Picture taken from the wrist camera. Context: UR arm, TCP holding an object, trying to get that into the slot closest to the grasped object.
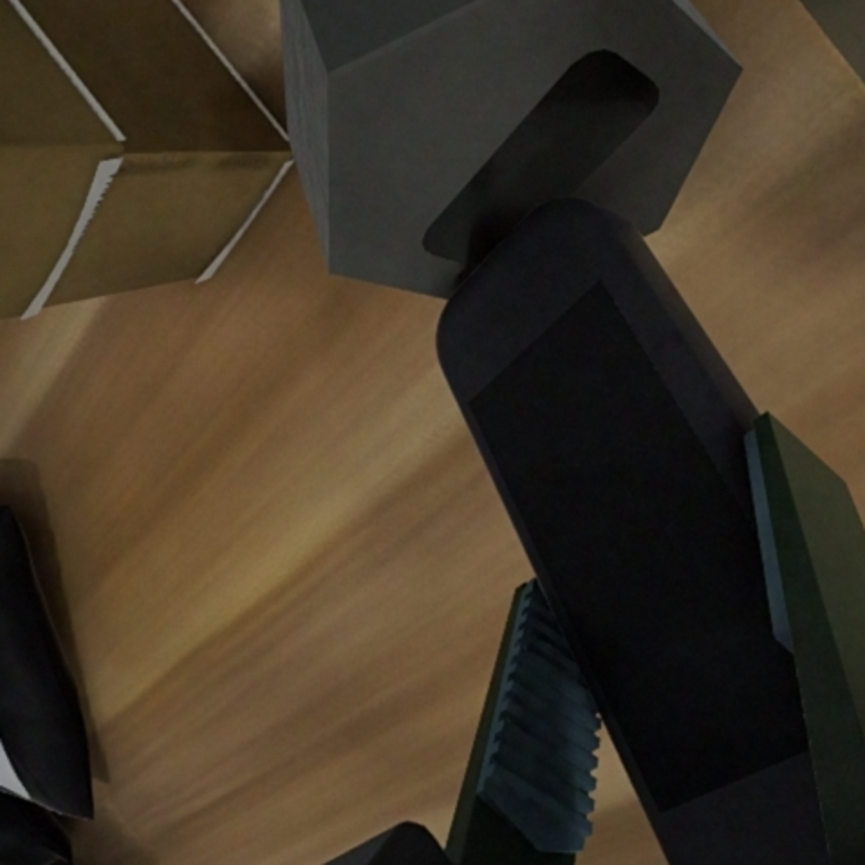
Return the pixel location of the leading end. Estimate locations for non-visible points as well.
[511, 257]

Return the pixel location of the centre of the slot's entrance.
[537, 173]

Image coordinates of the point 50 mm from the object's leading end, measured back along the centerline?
[599, 416]

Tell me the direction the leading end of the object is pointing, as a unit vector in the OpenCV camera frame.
[-0.45, -0.79, 0.40]

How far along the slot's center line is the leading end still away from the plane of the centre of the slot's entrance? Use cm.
0.36 cm

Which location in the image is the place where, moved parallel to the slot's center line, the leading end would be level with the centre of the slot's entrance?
[507, 247]

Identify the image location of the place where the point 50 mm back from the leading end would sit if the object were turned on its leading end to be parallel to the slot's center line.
[586, 418]

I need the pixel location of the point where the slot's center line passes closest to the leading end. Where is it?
[542, 183]

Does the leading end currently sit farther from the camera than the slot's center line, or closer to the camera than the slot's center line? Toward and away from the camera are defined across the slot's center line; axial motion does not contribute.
farther

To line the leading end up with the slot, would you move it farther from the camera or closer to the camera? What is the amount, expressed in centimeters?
closer, 2.14 cm

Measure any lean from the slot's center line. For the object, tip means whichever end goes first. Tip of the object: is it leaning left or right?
Left.

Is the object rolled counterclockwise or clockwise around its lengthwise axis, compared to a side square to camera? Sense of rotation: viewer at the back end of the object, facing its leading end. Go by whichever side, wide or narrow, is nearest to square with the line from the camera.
counterclockwise

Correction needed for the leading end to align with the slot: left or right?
right

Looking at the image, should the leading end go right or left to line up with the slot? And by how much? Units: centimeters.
right, 1.52 cm

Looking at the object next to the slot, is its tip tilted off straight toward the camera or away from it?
Its tip is tilted off toward the camera.

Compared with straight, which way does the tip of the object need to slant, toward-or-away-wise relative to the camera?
Away from the camera
